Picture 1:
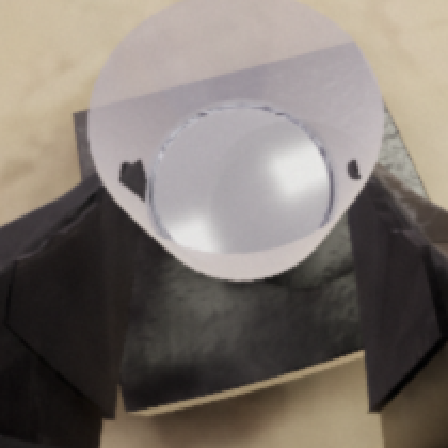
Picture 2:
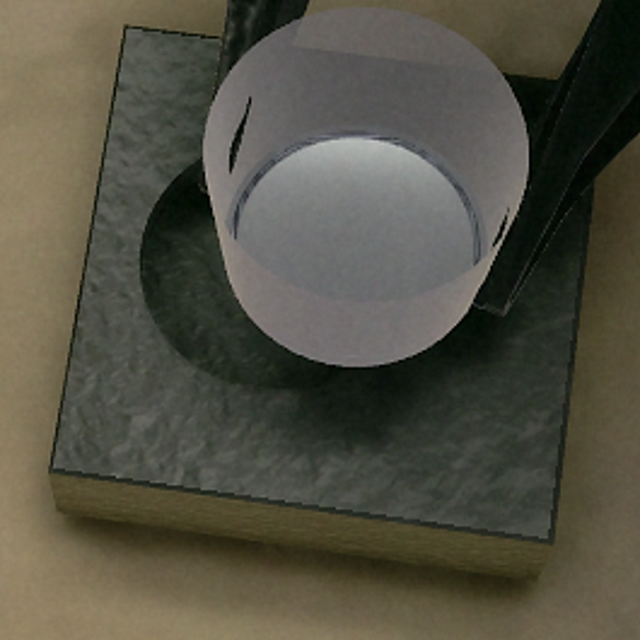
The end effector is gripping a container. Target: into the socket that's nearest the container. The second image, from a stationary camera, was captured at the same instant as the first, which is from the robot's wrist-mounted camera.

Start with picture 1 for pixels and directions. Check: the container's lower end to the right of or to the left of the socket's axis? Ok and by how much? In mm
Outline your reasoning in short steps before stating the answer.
Leading end at (241, 186), socket at (297, 198)
Gap along the axis ≈ 18.8 mm
Pushed straight in, it lands at (244, 210)
Its miss has a component of 53.4 px left
Scale that way ≈ 3.3 px/mm
Offset = 53.4 / 3.3 = 16.2 mm
Final answer: left, 16.2 mm
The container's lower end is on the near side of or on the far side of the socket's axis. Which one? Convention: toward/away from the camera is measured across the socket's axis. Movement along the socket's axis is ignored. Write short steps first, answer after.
Picture 1: leading end at (241, 186), socket at (297, 198)
Picture 2: leading end at (354, 246), socket at (272, 262)
Let g be the gap along the axis, d the offset away from picture 1's camera, and s the offset to the right in picture 1
s ≈ -16.2 mm
In picture 1 it looks 1.9 mm out along the axis: 0.38 g + 0.92 d + 0.11 s = 1.9
In picture 2 it looks 4.0 mm out along the axis: 0.34 g - 0.88 d + 0.34 s = 4.0
Solving: g = 18.5 mm, d = -3.6 mm
Final answer: near side
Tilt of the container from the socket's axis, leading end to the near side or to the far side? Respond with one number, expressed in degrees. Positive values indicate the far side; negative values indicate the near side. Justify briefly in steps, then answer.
If it were straight, the container would be seen about 24° from end-on
It's seen about 21° from end-on
Its rear end leans 24 - 21 = 3° to the near side, so its leading end points to the far side
Final answer: 3
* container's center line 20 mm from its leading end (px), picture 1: (238, 157)
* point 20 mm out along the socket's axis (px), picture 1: (300, 171)
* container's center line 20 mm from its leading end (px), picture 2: (359, 206)
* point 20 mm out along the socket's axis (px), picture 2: (274, 229)
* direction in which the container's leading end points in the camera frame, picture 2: [0.04, 0.35, 0.94]
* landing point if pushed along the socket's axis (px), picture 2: (350, 277)
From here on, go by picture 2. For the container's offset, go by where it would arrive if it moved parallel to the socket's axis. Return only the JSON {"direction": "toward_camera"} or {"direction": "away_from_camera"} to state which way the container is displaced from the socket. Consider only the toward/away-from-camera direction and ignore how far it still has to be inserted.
{"direction": "toward_camera"}
